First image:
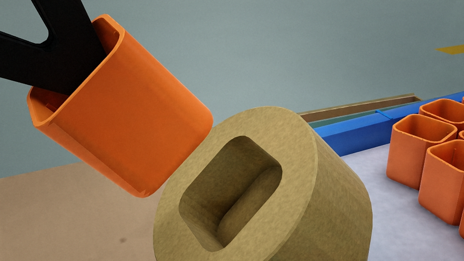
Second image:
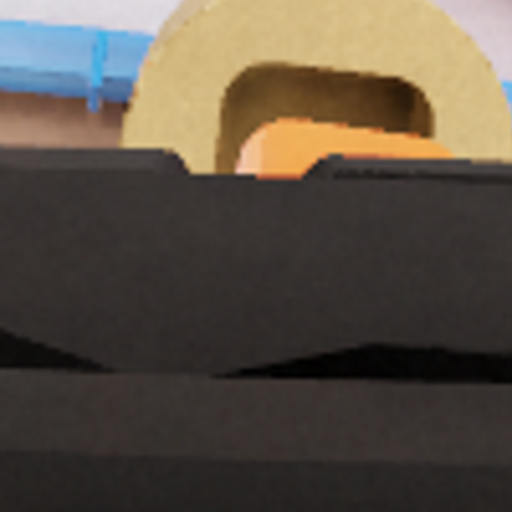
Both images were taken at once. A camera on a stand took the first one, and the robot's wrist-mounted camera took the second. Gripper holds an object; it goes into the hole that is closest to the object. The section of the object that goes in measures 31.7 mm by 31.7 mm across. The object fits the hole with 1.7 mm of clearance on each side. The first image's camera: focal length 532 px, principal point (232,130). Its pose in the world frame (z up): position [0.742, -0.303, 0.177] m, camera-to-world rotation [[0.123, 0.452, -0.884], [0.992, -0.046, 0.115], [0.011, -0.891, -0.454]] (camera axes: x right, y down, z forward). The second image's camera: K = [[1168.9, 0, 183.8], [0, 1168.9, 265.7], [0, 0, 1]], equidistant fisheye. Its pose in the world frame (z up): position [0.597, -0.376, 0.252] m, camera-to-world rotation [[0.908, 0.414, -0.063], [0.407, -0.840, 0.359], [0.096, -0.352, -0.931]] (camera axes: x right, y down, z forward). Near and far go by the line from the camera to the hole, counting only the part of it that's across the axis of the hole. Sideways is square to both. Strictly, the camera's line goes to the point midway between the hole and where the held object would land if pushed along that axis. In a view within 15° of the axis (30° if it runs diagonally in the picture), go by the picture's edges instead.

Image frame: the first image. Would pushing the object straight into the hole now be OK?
Yes. It's lined up and straight, so push it straight in.
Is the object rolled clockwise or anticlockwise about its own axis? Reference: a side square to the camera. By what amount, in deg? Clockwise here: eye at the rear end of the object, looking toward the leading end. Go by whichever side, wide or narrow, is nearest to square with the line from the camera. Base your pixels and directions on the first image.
6° clockwise
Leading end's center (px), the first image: (165,143)
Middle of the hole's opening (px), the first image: (227,189)
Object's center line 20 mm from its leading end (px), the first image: (115,101)
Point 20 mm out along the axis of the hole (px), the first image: (185,157)
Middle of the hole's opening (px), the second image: (320,173)
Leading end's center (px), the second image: (341,233)
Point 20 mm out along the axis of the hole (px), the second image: (331,211)
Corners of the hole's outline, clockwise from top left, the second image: (226,56), (441,82), (407,282), (203,260)
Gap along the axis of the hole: 29 mm
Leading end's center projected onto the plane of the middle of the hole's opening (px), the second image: (324,174)
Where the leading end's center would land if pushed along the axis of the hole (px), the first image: (227,191)
